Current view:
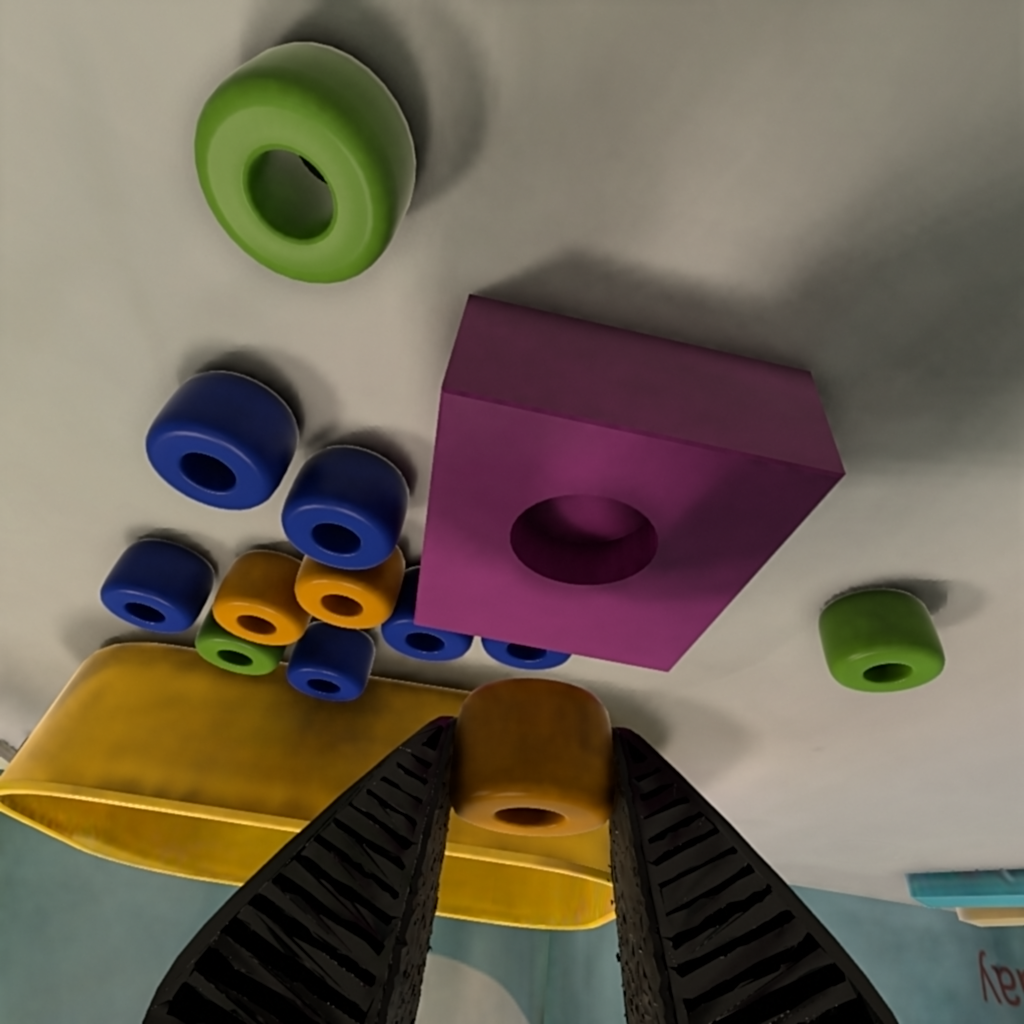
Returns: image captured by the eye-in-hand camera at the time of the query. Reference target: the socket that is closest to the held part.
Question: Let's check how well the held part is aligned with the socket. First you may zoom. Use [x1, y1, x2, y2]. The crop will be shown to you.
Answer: [190, 380, 750, 940]
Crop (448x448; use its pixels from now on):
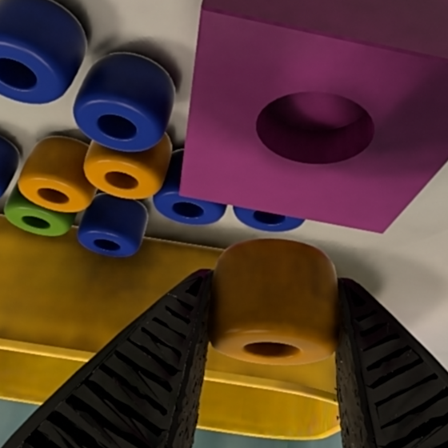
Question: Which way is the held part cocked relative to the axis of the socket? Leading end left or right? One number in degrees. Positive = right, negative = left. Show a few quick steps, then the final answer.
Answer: Leading end at [275, 260]
10 mm back along its center line: [273, 305]
If it were straight, that would be at [271, 305]
The difference has a component of 2.2 px right
At about 4.59 px/mm, that's 2.2 / 4.59 = 0.5 mm
Its tail end leans asin(0.5 / 10) = 3° that way, so its leading end points left
Final answer: -3
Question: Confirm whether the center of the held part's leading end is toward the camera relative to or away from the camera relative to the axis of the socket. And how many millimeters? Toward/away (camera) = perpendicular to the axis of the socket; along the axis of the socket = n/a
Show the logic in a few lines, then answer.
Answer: Leading end at [275, 260], socket at [314, 131]
Gap along the axis ≈ 28.2 mm
Pushed straight in, it lands at [284, 160]
Its miss has a component of 31.0 px away from the camera
Scale that way ≈ 2.28 px/mm
Offset = 31.0 / 2.28 = 13.6 mm
Final answer: away, 13.6 mm
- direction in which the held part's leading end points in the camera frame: [0.06, -0.75, 0.65]
